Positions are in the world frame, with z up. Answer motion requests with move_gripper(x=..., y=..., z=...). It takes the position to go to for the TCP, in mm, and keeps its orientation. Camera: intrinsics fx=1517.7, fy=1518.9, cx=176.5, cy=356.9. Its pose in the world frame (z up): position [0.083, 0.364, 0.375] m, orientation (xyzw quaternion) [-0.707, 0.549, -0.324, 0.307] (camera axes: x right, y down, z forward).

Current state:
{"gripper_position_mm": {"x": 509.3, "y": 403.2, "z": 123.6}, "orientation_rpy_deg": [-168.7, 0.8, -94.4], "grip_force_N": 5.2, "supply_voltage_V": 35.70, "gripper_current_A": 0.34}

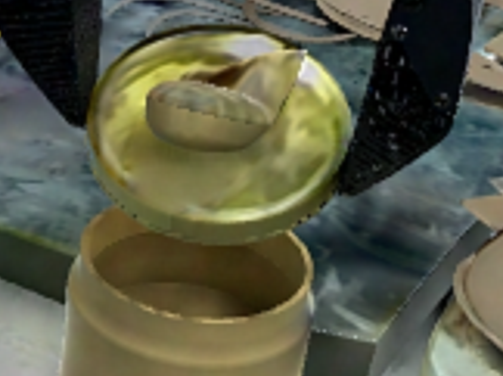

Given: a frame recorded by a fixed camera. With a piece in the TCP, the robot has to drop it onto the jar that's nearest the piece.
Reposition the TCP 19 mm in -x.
move_gripper(x=490.3, y=403.2, z=123.6)
